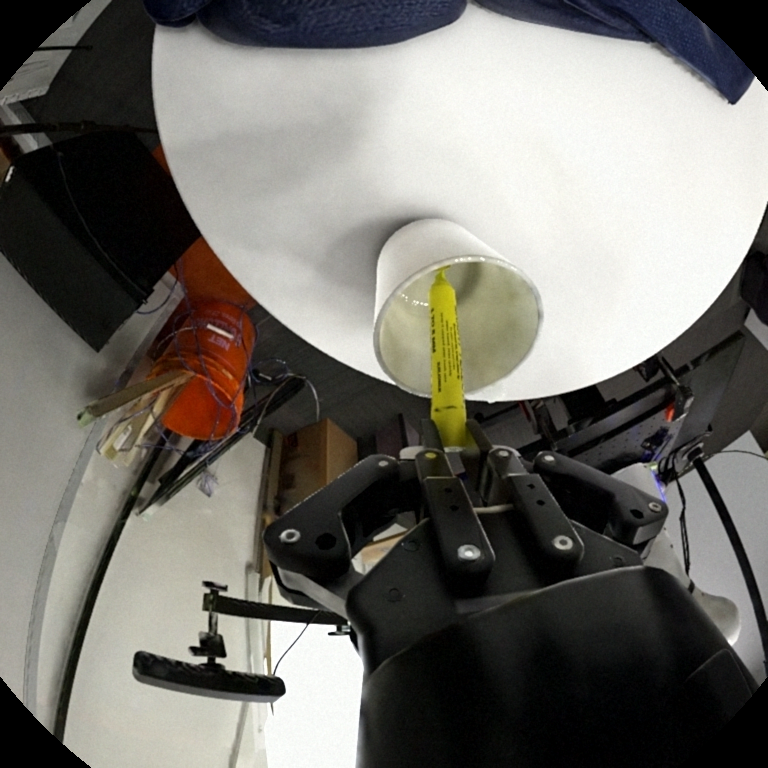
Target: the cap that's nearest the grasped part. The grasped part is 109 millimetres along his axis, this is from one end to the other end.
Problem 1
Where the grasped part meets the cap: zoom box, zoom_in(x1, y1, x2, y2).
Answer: zoom_in(390, 250, 490, 350)
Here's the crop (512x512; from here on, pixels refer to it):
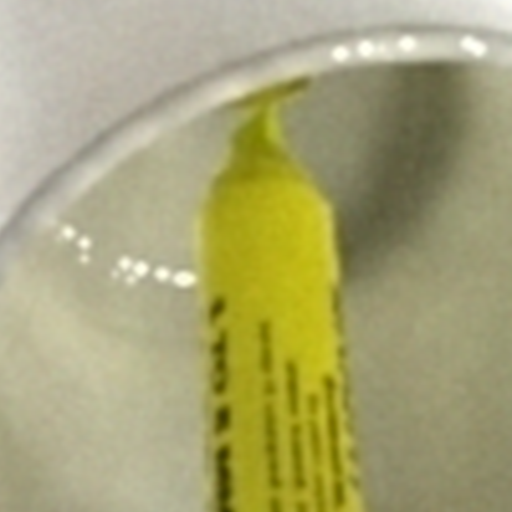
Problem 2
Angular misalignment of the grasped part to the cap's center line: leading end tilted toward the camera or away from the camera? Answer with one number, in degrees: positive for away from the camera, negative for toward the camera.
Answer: 14
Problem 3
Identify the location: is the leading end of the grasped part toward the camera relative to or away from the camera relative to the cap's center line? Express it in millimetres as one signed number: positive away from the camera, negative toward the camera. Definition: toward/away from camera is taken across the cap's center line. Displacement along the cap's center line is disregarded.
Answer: -2.2
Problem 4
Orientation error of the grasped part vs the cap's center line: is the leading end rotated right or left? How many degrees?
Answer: Right, 4 degrees
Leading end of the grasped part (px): (257, 111)
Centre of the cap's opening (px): (252, 83)
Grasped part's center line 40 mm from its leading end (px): (280, 395)
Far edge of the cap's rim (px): (256, 106)
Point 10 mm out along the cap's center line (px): (265, 155)
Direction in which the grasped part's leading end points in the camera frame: [0.02, -0.95, 0.32]
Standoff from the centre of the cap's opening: 4.9 mm
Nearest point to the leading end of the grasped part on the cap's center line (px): (258, 118)
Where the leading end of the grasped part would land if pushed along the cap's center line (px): (251, 76)
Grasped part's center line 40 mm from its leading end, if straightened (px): (309, 423)
